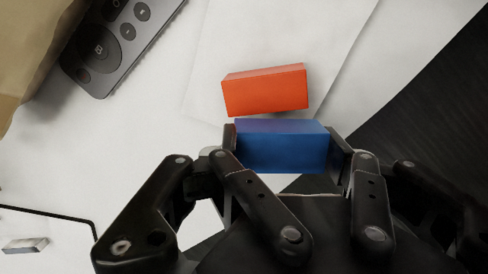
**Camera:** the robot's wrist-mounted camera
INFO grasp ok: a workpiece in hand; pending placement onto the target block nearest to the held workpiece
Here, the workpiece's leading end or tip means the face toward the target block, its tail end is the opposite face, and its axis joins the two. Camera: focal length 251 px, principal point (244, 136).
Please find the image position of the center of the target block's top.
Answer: (264, 95)
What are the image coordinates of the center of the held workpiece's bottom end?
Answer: (274, 136)
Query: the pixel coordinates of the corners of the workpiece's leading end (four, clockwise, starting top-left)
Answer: (234, 117), (317, 118), (312, 154), (233, 153)
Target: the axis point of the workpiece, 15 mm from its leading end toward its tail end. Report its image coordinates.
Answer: (277, 145)
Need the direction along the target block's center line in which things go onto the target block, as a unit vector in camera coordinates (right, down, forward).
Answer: [0.13, -0.45, 0.88]
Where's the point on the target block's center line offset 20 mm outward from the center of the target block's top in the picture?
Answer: (262, 104)
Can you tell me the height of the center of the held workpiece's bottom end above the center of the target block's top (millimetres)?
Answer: 7.5 mm
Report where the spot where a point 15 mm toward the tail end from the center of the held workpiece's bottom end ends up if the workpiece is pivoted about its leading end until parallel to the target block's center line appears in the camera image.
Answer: (273, 146)
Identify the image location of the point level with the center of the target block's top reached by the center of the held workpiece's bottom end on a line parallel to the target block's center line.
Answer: (274, 132)
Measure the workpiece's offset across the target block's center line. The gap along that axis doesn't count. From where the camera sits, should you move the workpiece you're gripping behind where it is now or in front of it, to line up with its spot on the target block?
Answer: In front
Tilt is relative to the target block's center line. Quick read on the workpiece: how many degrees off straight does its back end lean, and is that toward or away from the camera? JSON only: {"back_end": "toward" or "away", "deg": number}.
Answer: {"back_end": "toward", "deg": 5}
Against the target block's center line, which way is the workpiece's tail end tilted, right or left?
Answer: right
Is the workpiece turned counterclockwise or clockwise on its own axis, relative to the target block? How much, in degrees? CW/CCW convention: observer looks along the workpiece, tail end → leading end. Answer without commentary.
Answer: clockwise, 11°
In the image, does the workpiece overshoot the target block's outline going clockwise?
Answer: Yes.
